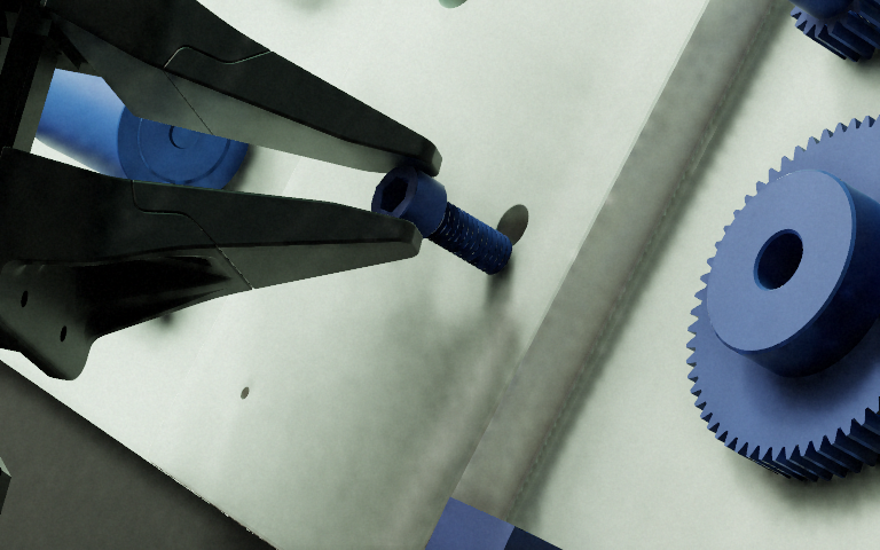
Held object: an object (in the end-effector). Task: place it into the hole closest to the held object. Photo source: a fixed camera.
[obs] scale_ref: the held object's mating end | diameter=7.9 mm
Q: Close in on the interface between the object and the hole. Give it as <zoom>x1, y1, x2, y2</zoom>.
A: <zoom>340, 140, 560, 360</zoom>
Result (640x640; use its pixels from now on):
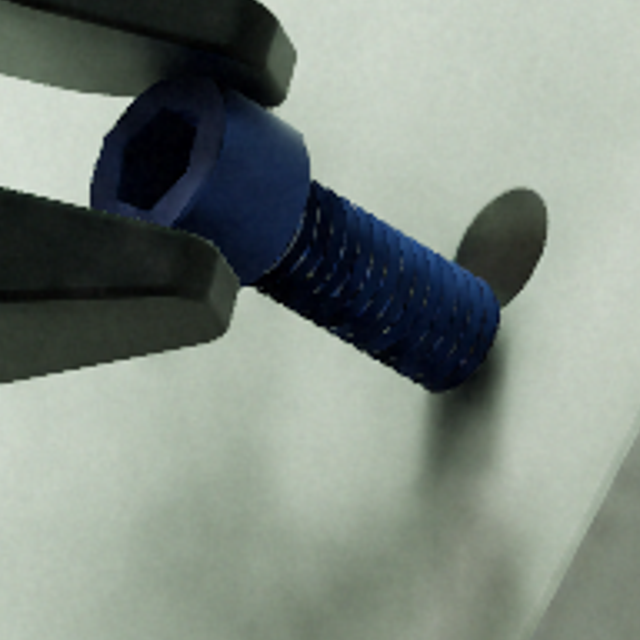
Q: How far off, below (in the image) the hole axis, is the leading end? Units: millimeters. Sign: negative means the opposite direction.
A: 6.0
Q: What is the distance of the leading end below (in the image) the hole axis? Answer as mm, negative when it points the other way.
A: 6.0
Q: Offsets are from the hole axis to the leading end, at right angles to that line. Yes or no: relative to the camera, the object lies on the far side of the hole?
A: No
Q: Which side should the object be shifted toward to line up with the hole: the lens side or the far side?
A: the far side
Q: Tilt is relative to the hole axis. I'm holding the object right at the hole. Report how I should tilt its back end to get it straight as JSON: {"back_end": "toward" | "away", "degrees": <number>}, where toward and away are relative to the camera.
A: {"back_end": "away", "degrees": 4}
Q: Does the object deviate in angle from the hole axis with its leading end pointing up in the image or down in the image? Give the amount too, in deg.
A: 1° down
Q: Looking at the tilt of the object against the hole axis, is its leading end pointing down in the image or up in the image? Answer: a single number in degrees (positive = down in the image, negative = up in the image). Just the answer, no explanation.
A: 1
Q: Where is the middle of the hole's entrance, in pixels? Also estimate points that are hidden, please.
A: (497, 252)
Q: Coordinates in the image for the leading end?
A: (460, 338)
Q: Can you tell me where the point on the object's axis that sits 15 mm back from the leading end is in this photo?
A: (298, 242)
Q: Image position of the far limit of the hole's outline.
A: (463, 233)
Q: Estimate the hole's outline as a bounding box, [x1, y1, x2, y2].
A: [450, 188, 546, 316]
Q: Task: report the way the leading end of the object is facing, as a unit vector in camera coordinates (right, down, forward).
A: [0.70, 0.40, 0.60]
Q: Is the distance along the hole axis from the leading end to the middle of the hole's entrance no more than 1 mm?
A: Yes
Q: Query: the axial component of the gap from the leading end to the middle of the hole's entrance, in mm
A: 0.9
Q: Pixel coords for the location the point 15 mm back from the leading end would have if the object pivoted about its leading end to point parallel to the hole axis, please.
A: (287, 243)
